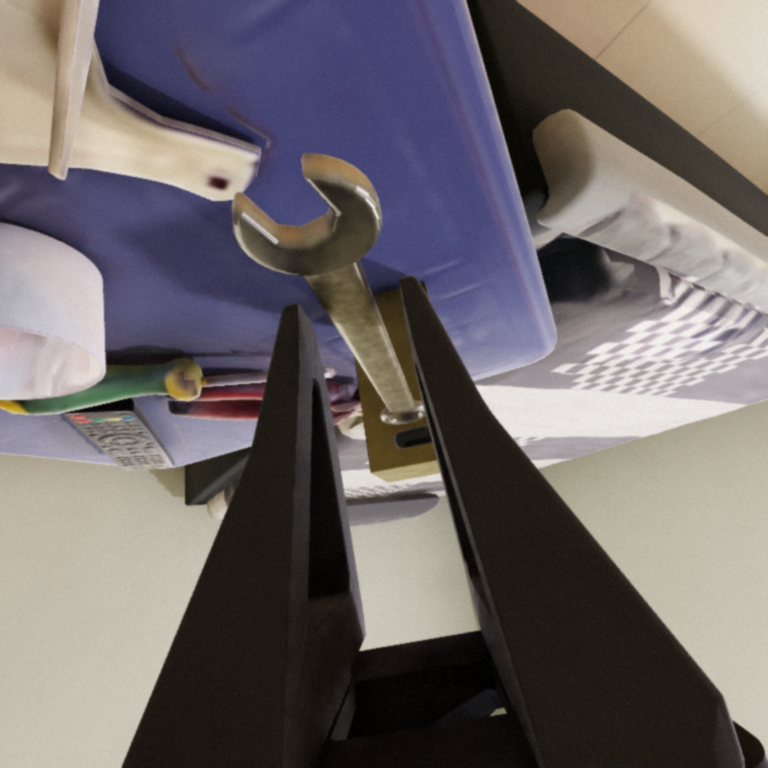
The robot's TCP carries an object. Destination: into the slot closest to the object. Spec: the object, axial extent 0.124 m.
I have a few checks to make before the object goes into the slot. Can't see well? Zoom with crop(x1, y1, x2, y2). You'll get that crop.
crop(340, 360, 460, 480)
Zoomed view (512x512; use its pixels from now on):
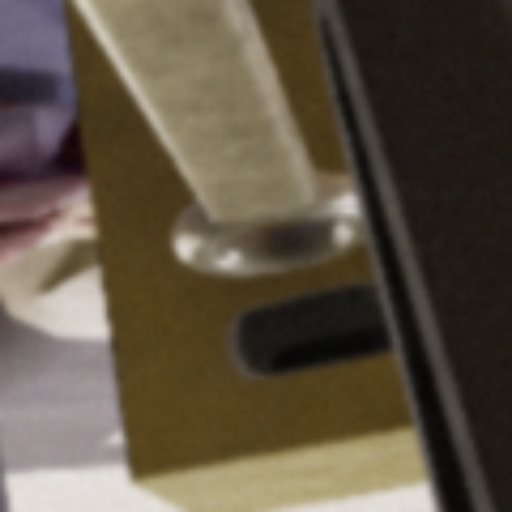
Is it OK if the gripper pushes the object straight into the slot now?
Yes. It's lined up and straight, so guide it straight in.
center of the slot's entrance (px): (337, 324)
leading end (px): (291, 253)
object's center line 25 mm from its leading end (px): (248, 169)
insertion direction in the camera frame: [0.20, 0.31, 0.93]
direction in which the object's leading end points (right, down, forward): [0.18, 0.34, 0.92]
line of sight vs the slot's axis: 14 degrees
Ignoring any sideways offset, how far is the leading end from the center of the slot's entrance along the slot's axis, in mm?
Unclear from nearly end-on: about 17 to 39 mm. A side view would help.
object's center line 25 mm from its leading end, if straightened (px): (241, 177)
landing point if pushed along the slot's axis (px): (338, 326)
